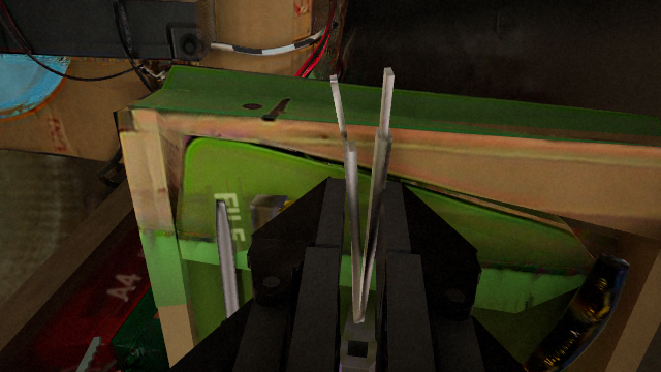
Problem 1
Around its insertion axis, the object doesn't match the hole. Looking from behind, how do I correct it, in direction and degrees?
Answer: Clockwise by 10°

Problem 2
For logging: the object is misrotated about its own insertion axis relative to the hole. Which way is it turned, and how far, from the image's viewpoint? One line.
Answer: counterclockwise 10 degrees

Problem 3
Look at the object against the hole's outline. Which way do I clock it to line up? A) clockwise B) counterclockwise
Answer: A

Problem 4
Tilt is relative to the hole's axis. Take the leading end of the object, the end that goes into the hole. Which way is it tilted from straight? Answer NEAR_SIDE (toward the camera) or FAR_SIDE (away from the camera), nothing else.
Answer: FAR_SIDE

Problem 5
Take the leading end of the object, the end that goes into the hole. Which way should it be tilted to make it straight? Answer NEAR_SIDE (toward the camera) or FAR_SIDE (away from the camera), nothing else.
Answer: NEAR_SIDE

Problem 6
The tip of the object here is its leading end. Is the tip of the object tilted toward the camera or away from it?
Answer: away

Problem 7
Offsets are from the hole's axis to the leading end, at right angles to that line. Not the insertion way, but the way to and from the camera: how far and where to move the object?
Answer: 2 mm farther from the camera

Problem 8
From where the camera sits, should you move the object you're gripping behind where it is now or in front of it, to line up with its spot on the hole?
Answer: Behind

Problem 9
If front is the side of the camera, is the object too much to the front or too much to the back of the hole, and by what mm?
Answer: Too much to the front, 2 mm.
